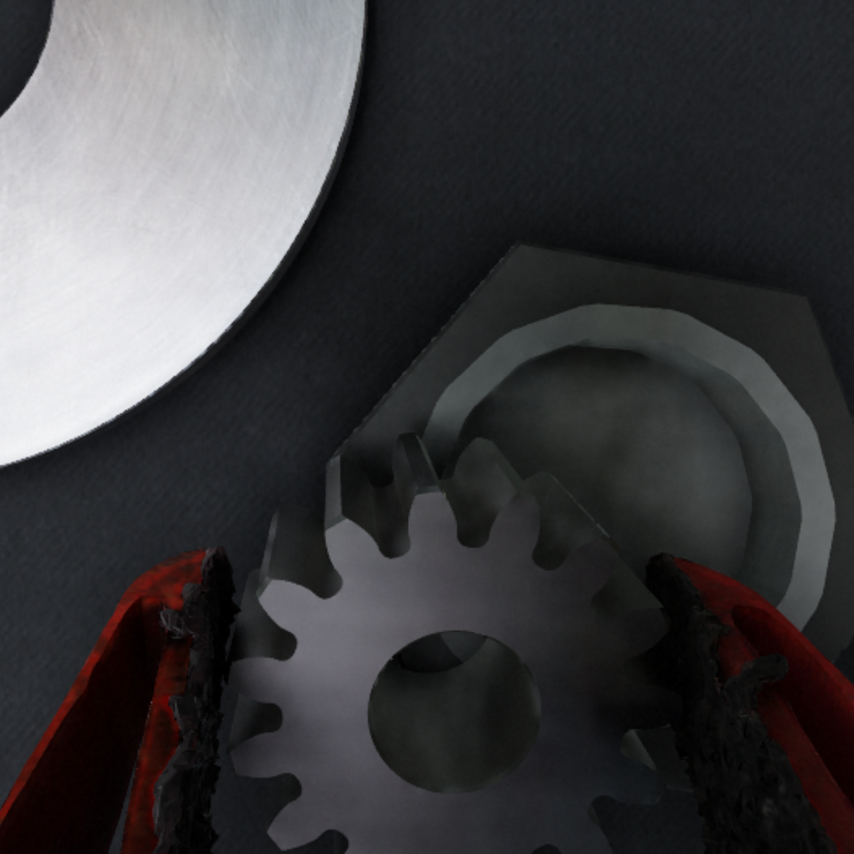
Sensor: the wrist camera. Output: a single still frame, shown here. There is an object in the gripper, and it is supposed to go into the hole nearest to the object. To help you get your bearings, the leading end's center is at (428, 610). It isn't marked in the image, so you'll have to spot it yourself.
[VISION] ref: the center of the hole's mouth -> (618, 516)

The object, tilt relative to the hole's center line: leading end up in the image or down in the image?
up
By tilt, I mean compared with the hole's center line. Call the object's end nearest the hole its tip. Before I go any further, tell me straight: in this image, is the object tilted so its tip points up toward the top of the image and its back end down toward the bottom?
Yes
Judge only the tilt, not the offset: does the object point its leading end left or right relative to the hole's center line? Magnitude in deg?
2 degrees left
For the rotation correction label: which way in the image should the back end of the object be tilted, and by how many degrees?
Left, 2°
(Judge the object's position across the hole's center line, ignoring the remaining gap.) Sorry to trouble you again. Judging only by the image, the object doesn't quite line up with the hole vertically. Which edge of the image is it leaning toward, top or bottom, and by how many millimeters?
Bottom, 10 mm
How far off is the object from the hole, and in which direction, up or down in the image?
10 mm down
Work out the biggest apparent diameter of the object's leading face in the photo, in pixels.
363
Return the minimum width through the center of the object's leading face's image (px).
346
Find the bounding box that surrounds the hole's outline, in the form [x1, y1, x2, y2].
[439, 337, 798, 698]
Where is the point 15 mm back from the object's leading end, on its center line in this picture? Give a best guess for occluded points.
(442, 665)
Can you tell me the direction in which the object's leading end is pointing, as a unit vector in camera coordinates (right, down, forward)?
[-0.01, -0.15, 0.99]
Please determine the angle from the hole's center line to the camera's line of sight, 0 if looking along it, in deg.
15
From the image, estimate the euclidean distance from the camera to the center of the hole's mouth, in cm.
12.4 cm
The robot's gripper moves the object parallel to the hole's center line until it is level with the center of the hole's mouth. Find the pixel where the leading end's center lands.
(426, 603)
